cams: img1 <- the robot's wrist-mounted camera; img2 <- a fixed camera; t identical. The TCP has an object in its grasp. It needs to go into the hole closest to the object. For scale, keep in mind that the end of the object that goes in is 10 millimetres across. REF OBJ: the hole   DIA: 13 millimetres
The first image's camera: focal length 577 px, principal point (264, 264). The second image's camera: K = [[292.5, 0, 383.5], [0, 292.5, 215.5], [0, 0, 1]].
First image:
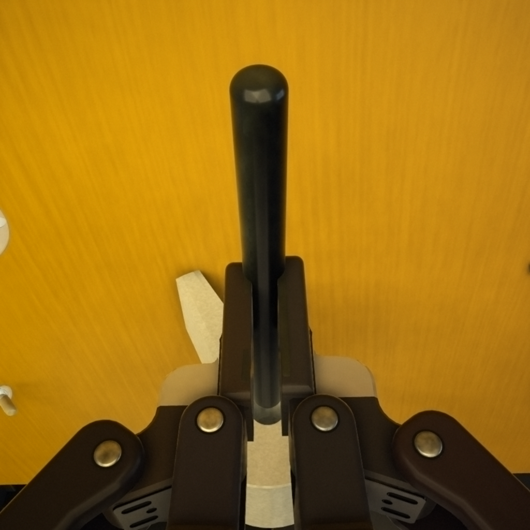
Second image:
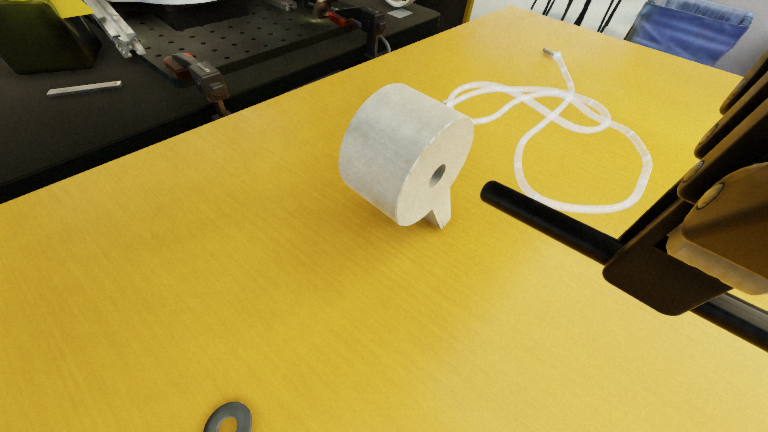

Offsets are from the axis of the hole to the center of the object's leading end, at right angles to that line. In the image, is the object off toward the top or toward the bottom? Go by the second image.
Top
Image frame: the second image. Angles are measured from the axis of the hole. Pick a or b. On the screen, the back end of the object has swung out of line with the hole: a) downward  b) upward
b
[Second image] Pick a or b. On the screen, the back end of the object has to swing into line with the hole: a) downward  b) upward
a
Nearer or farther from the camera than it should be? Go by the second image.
nearer
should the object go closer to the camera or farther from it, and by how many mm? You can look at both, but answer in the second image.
farther from the camera, 6.1 mm
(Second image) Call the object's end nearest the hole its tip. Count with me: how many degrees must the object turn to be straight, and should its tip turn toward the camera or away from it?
5 degrees, toward the camera.
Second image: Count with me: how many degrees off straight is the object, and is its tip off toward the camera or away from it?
5 degrees, away from the camera.
